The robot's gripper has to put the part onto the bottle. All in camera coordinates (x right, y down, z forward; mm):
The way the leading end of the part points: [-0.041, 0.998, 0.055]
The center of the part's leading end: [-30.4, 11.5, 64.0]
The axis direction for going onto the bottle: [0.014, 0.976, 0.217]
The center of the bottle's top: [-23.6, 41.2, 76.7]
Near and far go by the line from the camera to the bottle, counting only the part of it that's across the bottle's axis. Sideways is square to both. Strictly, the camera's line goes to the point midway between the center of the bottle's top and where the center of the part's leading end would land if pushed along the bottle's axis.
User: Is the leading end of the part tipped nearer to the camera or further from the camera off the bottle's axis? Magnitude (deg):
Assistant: Nearer, 7°

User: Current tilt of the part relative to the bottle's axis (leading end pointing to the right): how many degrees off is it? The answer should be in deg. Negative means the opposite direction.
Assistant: -7

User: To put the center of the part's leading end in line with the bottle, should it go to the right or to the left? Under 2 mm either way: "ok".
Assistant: Right

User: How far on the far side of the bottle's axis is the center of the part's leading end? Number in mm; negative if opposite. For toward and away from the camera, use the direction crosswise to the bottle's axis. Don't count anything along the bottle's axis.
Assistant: -2.9
